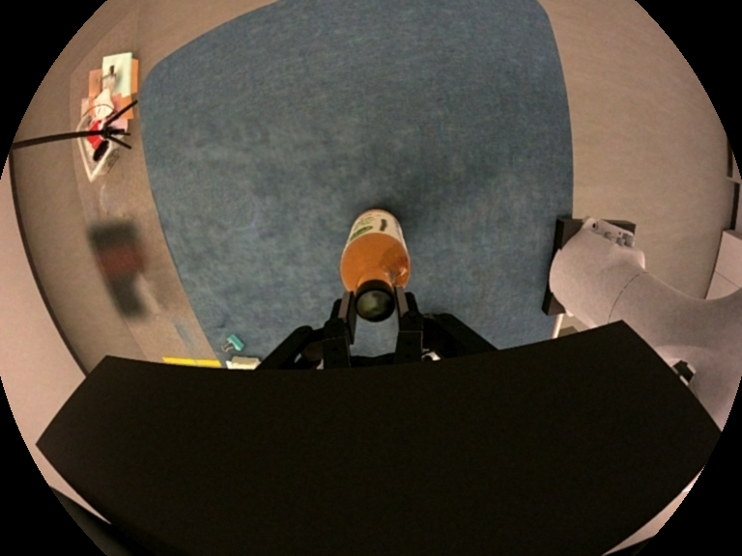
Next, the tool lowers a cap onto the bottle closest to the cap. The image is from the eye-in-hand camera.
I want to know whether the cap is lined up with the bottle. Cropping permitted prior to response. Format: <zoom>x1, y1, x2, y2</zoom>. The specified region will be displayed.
<zoom>310, 230, 410, 330</zoom>
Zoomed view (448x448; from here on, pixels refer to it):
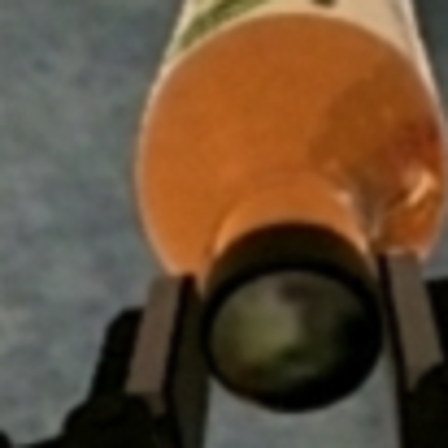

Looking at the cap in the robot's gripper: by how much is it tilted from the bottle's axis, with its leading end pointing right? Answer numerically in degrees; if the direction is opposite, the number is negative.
-0.1

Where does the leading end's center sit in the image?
(291, 297)

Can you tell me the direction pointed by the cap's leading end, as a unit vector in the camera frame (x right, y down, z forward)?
[0.03, -0.43, 0.90]

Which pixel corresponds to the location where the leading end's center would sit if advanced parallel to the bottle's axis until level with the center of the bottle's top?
(291, 292)

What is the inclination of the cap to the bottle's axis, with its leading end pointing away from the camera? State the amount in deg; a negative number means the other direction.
-0.6

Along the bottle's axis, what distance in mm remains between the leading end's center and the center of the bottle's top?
1.9 mm

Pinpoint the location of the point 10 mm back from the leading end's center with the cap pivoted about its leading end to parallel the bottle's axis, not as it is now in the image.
(290, 326)

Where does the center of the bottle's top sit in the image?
(289, 283)

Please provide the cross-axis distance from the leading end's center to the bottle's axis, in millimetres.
1.7 mm
